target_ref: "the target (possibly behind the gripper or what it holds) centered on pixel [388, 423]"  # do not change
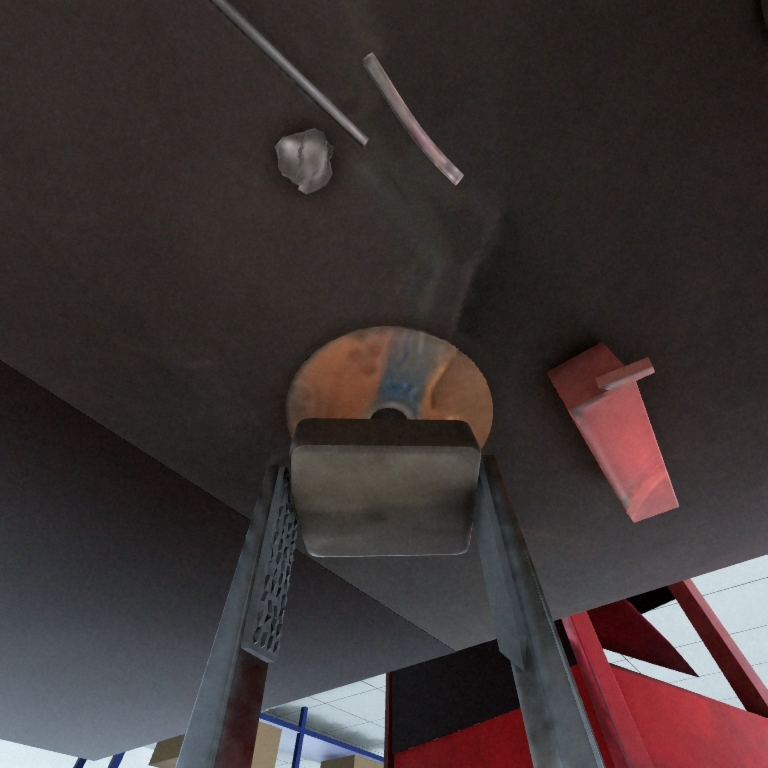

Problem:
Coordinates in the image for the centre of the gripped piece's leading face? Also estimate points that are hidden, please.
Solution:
(383, 479)
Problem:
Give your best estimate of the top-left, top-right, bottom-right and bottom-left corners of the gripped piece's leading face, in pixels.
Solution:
(283, 418), (479, 415), (460, 526), (308, 528)
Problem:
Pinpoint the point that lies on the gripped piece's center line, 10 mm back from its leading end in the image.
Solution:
(383, 501)
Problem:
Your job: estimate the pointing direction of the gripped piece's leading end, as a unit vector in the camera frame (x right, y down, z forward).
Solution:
[-0.01, -0.55, 0.83]
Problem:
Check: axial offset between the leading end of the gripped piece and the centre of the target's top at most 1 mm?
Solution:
No
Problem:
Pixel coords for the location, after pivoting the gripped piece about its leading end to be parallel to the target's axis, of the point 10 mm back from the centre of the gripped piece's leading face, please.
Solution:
(382, 501)
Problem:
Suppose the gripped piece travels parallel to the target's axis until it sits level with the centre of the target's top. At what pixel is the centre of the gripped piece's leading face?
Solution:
(384, 424)
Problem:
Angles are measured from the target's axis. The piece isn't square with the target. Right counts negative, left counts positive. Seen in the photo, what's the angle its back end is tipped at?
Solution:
-2°
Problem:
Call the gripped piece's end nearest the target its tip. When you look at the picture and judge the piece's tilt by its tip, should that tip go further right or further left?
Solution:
The tip should go further right.
